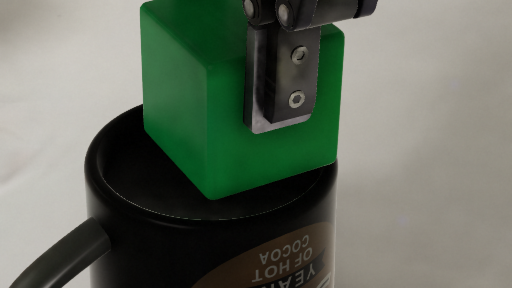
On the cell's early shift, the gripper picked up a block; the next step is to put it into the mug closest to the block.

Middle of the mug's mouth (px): [211, 152]
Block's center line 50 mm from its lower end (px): [241, 15]
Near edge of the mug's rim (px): [210, 219]
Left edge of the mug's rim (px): [97, 152]
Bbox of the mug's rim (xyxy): [97, 95, 325, 219]
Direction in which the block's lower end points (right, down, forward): [-0.02, 0.84, 0.54]
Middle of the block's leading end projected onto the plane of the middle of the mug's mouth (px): [238, 151]
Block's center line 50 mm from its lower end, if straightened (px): [239, 15]
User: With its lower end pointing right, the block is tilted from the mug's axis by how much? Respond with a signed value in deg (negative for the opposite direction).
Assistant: -1
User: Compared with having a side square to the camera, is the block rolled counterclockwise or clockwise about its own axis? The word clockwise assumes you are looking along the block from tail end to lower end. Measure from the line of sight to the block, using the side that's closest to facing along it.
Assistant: Counterclockwise
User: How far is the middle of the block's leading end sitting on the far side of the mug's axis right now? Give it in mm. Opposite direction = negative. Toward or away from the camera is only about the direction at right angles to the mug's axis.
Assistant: 0.7
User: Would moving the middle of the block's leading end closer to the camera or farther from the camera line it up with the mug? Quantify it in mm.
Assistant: Closer, 0.7 mm
